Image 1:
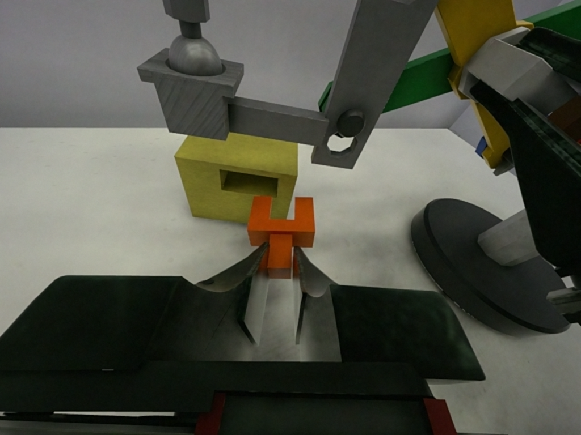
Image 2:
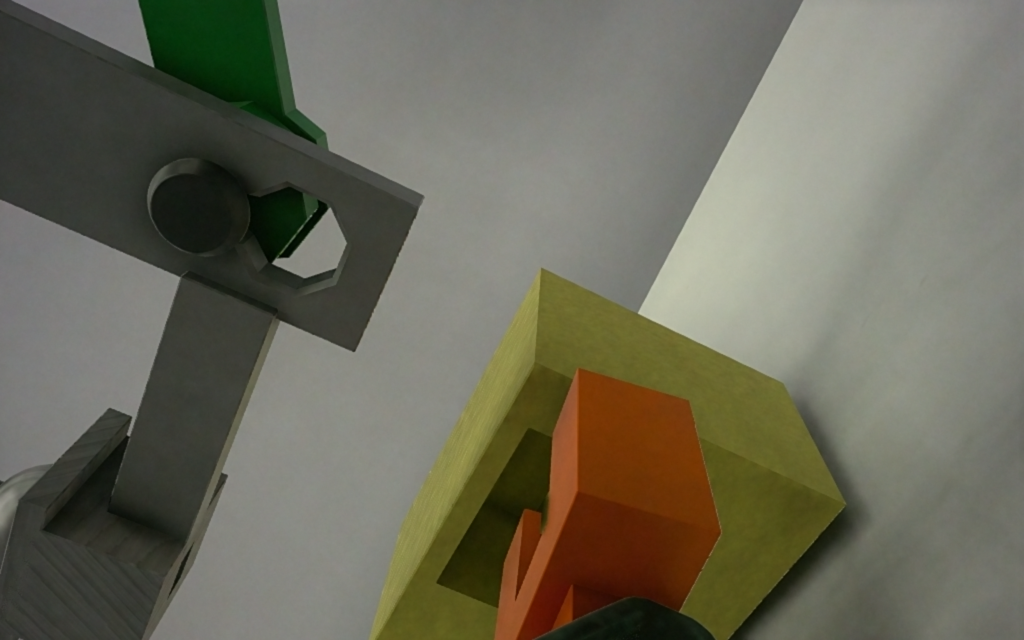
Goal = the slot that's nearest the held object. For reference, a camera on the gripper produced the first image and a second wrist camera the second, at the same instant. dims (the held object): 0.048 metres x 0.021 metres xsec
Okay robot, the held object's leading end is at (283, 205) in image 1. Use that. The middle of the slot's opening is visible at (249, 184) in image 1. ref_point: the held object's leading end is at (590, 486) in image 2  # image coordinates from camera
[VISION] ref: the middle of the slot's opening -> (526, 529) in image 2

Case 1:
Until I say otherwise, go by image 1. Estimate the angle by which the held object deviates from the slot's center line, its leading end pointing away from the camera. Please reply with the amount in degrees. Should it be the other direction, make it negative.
+1
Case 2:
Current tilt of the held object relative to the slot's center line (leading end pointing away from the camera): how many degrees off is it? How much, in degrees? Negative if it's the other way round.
+1
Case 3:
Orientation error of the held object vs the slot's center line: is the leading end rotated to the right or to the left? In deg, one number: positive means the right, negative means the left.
0
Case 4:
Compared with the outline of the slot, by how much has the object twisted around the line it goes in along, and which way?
Anticlockwise, 10°.
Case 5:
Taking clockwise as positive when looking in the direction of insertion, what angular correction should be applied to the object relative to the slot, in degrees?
10°
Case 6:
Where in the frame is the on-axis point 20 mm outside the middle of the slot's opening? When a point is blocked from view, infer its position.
(246, 200)
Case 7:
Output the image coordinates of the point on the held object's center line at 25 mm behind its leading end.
(282, 228)
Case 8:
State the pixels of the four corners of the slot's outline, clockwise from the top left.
(219, 169), (279, 178), (276, 198), (221, 190)
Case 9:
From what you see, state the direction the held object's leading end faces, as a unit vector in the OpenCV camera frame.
[0.03, -0.76, 0.65]
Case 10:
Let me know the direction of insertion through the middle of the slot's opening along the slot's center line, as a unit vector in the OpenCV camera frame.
[0.02, -0.77, 0.64]
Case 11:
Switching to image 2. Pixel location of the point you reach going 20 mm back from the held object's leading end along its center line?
(592, 560)
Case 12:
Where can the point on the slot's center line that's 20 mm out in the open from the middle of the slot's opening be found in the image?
(522, 594)
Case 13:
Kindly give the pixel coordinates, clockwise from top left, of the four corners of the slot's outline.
(528, 427), (626, 470), (524, 619), (435, 583)
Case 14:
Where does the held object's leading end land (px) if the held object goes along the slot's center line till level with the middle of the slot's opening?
(587, 427)
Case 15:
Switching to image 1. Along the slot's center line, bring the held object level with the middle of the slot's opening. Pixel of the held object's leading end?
(284, 188)
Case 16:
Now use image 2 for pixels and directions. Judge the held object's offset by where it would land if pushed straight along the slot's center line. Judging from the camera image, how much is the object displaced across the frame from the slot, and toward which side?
13.4 mm toward the right
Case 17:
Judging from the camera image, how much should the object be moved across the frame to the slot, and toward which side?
13.4 mm toward the left
